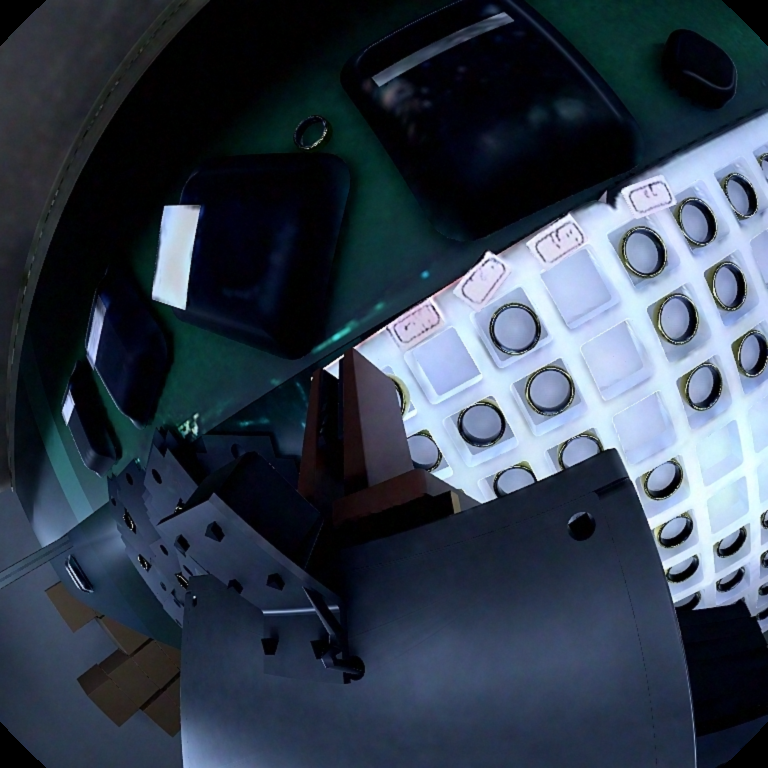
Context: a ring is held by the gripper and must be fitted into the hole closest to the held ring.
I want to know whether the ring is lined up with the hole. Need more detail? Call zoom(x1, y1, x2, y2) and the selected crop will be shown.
zoom(290, 300, 480, 490)
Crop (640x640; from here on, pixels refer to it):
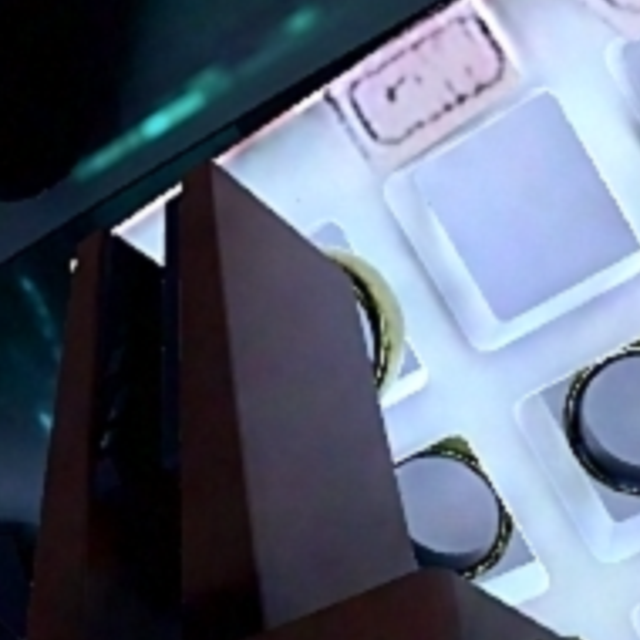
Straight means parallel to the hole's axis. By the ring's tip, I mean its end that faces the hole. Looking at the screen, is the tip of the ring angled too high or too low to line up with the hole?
Too low
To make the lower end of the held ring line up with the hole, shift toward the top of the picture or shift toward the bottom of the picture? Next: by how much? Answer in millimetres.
6.0 mm down
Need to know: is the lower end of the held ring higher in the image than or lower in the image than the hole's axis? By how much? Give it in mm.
6.0 mm higher
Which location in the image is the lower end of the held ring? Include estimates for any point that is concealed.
(322, 332)
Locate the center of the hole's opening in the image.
(305, 340)
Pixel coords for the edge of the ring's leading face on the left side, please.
(241, 322)
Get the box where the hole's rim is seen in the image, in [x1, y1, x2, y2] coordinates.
[188, 214, 430, 457]
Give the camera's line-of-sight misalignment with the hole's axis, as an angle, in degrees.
26.9
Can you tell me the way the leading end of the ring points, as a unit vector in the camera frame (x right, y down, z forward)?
[0.38, -0.15, 0.91]
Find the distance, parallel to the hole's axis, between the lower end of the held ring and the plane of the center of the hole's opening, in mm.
14.3 mm
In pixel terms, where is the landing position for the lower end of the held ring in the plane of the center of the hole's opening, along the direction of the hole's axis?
(357, 305)
